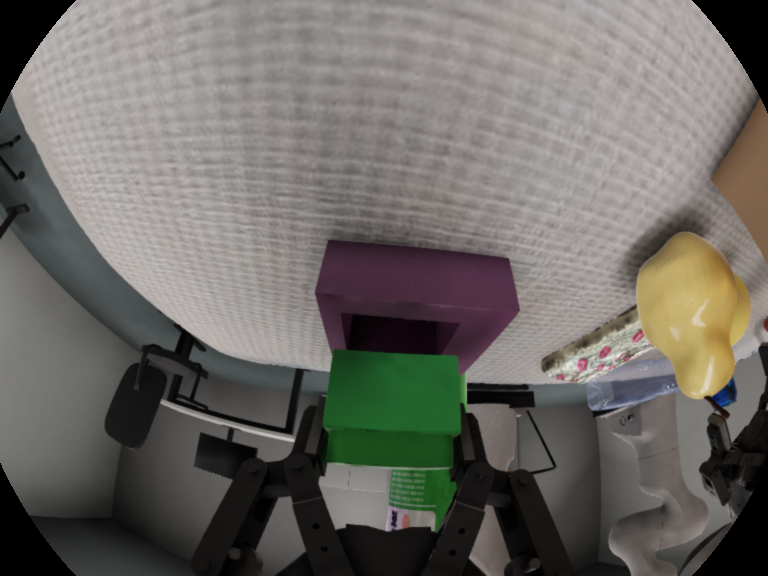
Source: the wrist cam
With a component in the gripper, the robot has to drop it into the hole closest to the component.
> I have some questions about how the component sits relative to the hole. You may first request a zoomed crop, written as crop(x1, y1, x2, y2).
crop(250, 280, 530, 560)
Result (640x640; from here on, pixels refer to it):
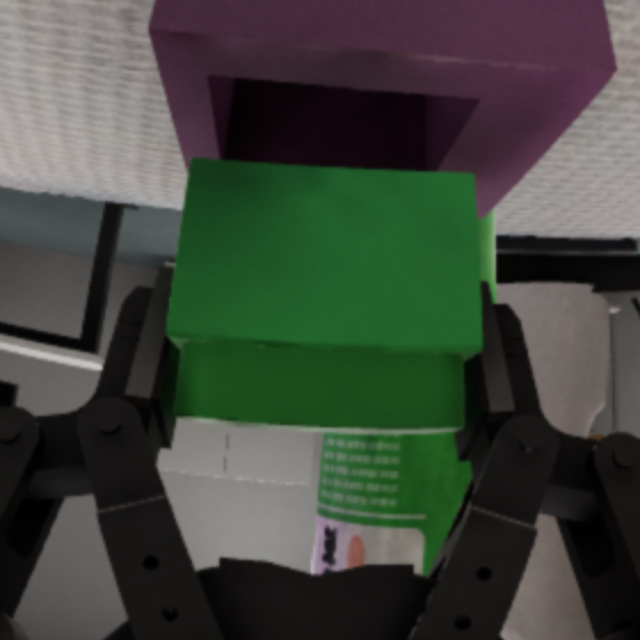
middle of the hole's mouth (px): [333, 141]
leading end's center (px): [326, 215]
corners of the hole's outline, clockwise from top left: [206, 74], [481, 98], [425, 188], [221, 170]
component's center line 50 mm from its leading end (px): [316, 417]
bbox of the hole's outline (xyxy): [206, 74, 481, 188]
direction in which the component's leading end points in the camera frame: [0.06, -0.79, 0.61]
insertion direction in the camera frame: [0.07, -0.82, 0.56]
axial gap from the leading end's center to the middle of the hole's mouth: 21 mm
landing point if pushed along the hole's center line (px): [331, 141]
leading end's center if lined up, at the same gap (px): [328, 216]
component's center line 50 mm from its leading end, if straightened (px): [311, 417]

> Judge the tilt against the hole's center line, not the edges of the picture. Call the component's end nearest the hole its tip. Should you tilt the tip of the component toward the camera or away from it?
toward

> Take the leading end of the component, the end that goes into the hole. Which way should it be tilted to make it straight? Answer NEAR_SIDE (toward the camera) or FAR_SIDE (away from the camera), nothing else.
NEAR_SIDE

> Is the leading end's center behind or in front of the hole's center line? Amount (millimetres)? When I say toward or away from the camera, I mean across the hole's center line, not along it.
0 mm

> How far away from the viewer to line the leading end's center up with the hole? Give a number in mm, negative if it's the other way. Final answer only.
0
